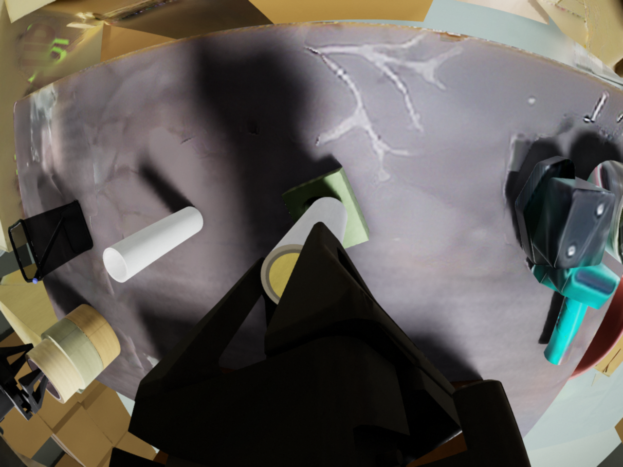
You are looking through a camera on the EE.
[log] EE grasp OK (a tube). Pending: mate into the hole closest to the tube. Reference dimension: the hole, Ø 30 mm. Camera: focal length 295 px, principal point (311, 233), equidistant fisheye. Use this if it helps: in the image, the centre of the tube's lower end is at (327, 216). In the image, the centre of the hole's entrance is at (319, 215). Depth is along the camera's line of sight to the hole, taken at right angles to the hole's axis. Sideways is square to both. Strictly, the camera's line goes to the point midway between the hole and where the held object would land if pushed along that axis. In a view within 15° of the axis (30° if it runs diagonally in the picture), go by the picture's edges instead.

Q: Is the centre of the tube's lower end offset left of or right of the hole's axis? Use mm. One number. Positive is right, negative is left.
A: 6.3

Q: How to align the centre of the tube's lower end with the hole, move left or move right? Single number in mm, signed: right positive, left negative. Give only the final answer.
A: -6.3

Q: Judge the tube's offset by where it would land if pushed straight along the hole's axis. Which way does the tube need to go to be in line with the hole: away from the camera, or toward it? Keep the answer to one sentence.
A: It needs to go away from the camera.

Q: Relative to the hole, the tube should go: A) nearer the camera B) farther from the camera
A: B

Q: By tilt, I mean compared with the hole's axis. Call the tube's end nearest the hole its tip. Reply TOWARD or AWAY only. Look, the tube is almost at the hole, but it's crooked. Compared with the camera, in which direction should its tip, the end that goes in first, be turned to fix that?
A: TOWARD

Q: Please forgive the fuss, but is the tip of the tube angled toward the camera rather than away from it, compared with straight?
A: No

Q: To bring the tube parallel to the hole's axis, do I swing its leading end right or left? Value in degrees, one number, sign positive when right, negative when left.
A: 0.0

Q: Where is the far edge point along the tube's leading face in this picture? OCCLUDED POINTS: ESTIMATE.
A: (318, 232)

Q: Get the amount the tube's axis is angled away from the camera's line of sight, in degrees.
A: 14.3

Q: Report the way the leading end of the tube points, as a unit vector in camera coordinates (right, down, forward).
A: [0.16, -0.28, 0.95]

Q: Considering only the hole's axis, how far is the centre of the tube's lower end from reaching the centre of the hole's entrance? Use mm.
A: 10.6 mm

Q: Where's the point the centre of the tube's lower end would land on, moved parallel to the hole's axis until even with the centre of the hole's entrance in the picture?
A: (329, 212)

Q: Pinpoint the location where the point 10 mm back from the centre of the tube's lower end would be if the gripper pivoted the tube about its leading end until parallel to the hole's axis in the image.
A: (325, 220)
